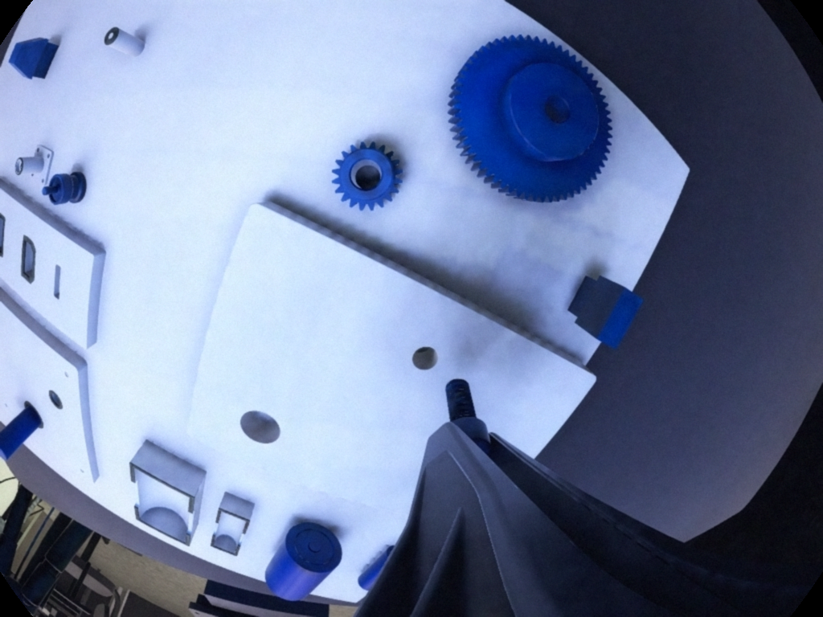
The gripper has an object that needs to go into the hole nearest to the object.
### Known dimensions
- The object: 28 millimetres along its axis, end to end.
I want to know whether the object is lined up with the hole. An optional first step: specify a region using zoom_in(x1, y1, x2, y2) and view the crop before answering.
zoom_in(360, 290, 520, 450)
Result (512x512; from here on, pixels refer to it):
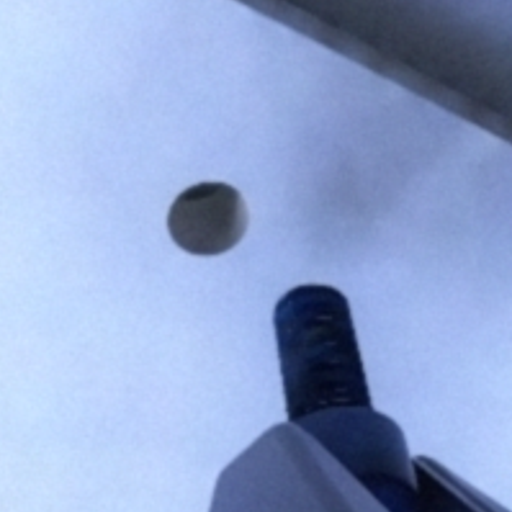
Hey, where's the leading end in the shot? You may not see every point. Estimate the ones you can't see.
(310, 309)
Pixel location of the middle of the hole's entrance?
(209, 219)
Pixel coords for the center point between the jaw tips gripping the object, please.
(322, 462)
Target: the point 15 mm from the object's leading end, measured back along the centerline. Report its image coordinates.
(329, 412)
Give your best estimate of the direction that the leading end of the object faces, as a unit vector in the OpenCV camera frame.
[-0.02, -0.46, 0.89]
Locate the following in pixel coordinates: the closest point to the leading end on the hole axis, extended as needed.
(223, 265)
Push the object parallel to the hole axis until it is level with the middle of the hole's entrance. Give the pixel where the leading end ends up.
(291, 262)
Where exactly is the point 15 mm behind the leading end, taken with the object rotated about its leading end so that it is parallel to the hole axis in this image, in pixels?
(344, 395)
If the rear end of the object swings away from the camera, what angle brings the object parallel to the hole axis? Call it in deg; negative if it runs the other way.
-5.8
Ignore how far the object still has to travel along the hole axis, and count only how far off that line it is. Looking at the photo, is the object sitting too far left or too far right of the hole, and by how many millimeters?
Too far right, 6.9 mm
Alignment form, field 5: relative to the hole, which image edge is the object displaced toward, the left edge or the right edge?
Right edge
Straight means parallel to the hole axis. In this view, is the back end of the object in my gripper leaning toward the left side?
Yes
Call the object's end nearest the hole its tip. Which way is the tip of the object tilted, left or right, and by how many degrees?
Right, 7.0 degrees
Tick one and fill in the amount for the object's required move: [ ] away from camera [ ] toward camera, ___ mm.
Toward camera, 8.9 mm
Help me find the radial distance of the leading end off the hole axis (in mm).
11.3 mm
